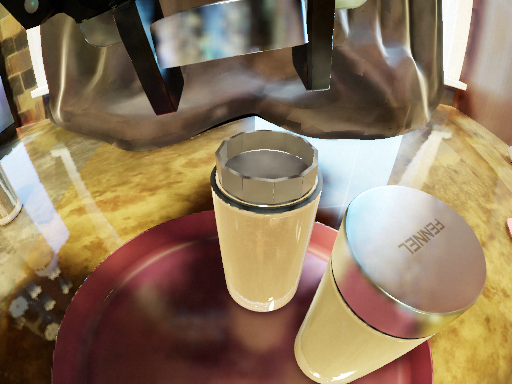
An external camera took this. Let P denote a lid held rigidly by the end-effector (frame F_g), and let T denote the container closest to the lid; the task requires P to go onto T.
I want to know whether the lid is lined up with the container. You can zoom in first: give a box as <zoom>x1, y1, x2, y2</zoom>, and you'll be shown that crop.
<zoom>150, 0, 440, 290</zoom>
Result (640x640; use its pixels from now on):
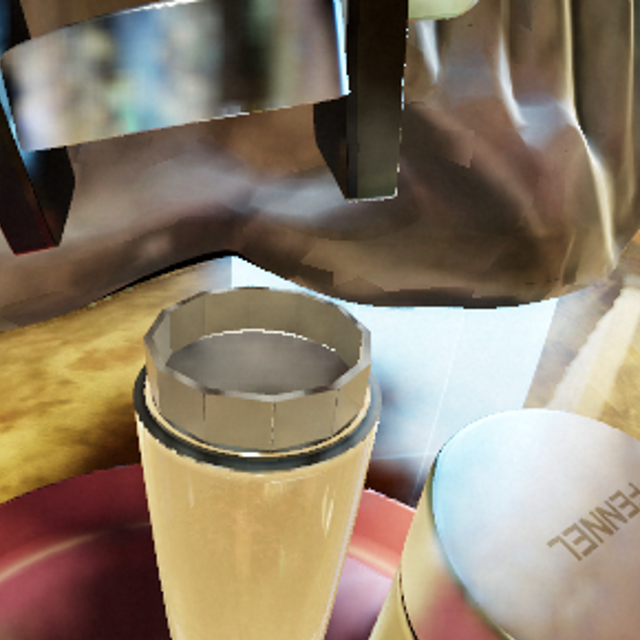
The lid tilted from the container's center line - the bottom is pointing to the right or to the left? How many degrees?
right, 8.2°
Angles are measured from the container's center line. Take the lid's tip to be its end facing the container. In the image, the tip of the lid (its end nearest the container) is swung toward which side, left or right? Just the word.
right
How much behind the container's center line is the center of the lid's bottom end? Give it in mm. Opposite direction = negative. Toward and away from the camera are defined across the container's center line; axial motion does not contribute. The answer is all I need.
-2.7
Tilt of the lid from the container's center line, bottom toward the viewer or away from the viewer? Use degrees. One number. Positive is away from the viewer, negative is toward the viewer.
-1.2
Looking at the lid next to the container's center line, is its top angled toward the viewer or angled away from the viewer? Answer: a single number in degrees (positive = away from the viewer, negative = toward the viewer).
1.2
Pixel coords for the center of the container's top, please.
[260, 332]
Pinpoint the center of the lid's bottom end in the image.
[183, 109]
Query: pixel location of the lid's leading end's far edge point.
[193, 99]
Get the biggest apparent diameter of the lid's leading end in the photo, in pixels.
334 px
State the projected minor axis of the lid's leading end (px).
27 px
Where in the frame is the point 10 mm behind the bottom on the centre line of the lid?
[171, 38]
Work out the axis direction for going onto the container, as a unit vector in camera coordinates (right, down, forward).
[0.00, 0.78, 0.63]
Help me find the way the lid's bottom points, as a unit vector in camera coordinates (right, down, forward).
[0.14, 0.78, 0.61]
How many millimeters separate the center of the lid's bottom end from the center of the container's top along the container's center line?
36.1 mm
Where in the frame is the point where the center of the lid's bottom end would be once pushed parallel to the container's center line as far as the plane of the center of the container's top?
[191, 341]
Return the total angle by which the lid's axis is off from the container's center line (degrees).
8.3°
